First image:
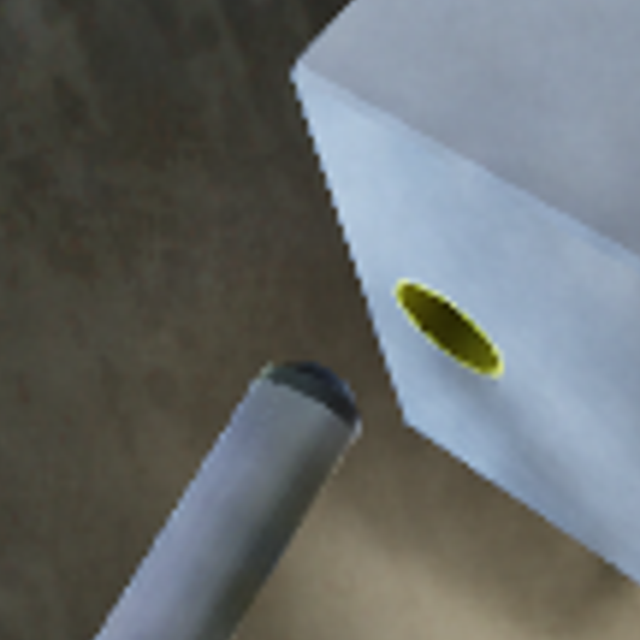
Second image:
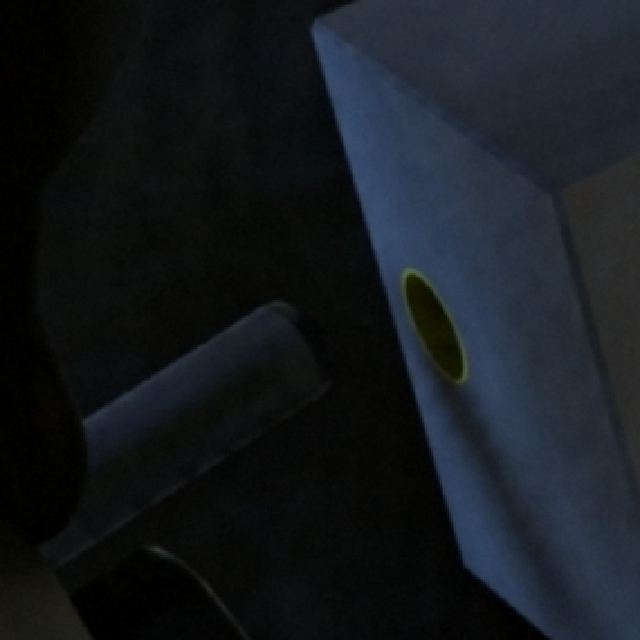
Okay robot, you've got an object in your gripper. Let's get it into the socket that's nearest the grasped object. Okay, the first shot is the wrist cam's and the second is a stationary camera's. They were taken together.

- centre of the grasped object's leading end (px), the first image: x=328, y=370
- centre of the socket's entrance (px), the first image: x=448, y=328
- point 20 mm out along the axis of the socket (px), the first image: x=261, y=528
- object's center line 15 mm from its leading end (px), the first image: x=223, y=541
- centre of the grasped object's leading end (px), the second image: x=320, y=332
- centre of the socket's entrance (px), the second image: x=434, y=326
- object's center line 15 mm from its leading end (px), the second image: x=177, y=424
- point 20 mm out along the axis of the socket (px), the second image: x=216, y=431
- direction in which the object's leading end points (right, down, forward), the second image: [0.74, -0.49, 0.47]
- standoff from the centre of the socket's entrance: 8.0 mm
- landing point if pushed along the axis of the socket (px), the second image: x=406, y=290
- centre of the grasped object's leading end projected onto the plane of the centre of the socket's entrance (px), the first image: x=403, y=290
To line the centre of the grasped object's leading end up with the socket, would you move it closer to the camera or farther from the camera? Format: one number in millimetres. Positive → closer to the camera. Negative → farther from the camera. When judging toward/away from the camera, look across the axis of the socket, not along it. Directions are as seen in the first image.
0.1
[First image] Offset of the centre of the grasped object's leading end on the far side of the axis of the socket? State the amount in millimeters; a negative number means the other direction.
0.1
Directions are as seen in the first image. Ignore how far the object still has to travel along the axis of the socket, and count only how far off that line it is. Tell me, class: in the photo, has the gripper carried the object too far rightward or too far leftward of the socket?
It has carried it too far leftward.
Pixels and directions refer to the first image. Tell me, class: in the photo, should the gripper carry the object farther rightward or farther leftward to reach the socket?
It should carry it farther rightward.
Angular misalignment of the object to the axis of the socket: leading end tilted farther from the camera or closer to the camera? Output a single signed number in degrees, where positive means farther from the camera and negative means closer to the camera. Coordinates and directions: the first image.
5
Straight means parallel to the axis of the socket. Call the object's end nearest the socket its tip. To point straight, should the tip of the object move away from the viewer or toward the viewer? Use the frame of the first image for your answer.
toward
